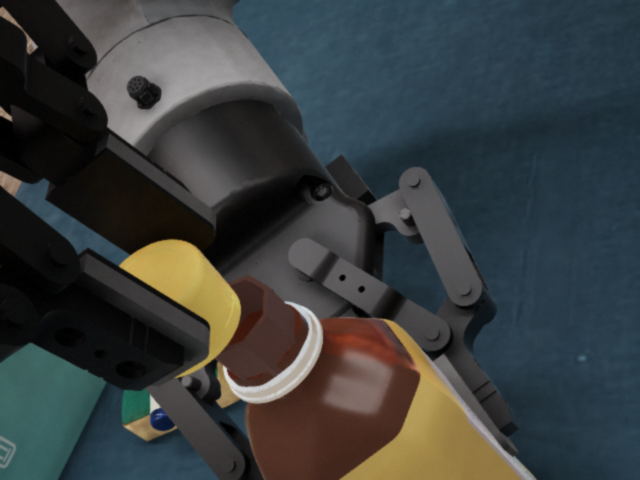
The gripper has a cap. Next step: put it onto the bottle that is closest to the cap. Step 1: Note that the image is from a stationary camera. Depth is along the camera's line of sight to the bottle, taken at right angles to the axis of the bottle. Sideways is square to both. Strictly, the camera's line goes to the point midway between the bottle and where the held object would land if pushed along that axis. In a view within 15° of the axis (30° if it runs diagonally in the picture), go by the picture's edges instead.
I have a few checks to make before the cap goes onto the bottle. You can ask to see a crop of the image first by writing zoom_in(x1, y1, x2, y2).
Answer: zoom_in(80, 240, 320, 480)
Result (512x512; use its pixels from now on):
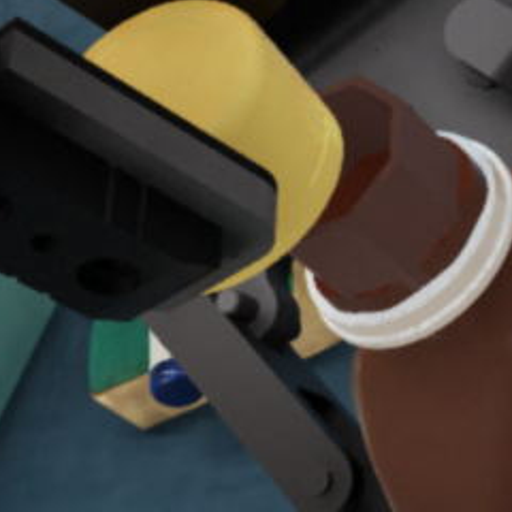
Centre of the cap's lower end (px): [232, 191]
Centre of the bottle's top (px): [321, 158]
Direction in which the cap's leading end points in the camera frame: [0.40, 0.61, 0.68]
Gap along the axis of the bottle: 8.7 mm
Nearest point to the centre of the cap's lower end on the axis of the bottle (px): [279, 120]
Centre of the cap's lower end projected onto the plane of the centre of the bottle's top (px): [276, 228]
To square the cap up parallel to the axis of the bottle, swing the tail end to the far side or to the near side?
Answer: Far side
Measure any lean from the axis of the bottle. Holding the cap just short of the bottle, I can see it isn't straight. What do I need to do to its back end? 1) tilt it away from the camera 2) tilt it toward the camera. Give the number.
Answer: 1
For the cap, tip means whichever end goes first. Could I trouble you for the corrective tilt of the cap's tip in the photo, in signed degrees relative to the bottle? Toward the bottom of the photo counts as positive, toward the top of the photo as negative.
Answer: -5°
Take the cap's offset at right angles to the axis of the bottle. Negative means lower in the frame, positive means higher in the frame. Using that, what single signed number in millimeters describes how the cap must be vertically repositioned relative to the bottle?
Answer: +10.0 mm
